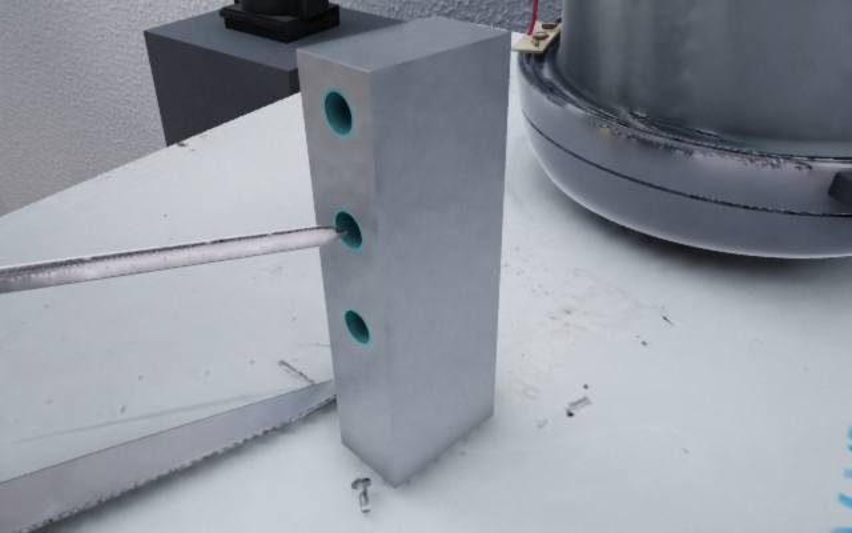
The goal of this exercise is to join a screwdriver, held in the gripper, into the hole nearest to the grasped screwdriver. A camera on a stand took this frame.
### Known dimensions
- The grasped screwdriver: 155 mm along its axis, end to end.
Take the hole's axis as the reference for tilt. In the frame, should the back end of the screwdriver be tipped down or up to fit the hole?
down

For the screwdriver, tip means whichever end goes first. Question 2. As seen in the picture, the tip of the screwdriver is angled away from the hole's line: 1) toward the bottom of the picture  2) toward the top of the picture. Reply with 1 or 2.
1

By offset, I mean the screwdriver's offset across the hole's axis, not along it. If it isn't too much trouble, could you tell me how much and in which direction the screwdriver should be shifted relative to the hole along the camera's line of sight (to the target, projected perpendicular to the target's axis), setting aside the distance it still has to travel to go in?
2 mm away from the camera

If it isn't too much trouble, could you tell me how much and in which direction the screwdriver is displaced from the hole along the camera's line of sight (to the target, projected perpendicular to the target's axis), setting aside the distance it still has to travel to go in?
2 mm toward the camera
